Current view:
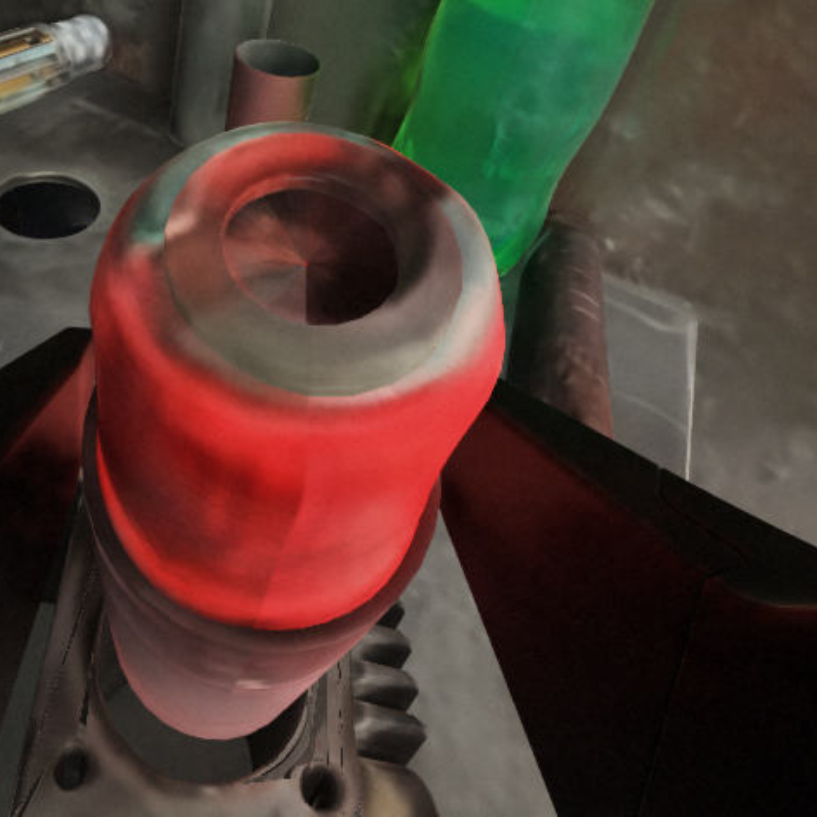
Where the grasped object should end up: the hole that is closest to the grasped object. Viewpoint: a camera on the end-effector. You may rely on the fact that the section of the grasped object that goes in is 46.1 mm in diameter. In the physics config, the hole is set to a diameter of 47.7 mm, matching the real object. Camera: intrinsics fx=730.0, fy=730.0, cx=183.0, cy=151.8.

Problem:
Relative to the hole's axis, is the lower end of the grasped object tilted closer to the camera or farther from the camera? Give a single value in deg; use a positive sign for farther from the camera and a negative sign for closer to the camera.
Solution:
14
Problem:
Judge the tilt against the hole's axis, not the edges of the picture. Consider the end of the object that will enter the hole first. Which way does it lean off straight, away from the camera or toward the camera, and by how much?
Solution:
Away from the camera, 14°
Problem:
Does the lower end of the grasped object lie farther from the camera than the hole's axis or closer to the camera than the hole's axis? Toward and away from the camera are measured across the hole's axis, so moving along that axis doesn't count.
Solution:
farther
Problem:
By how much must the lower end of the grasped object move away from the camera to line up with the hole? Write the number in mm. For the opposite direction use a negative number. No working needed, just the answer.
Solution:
-4.9
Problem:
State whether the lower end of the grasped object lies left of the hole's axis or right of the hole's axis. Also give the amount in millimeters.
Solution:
0.0 mm
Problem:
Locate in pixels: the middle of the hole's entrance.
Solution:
(202, 650)
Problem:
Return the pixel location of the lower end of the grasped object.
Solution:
(213, 609)
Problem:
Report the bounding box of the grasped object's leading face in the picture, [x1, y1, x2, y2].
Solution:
[112, 502, 316, 739]
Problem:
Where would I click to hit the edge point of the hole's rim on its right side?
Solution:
(305, 694)
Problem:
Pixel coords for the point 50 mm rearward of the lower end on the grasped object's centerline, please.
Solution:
(231, 543)
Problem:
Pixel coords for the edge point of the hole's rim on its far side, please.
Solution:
(230, 552)
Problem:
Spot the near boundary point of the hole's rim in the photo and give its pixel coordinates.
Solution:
(167, 775)
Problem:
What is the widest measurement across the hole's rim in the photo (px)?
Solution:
239 px
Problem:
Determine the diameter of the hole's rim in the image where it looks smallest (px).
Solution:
206 px
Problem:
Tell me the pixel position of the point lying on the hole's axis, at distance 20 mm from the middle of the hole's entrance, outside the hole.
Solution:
(214, 607)
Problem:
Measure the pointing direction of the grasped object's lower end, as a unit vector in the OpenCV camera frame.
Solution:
[-0.03, 0.69, 0.72]
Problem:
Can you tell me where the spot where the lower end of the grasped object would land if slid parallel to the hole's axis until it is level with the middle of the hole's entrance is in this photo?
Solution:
(208, 628)
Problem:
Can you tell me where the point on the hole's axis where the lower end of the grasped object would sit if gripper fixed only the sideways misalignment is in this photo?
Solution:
(207, 631)
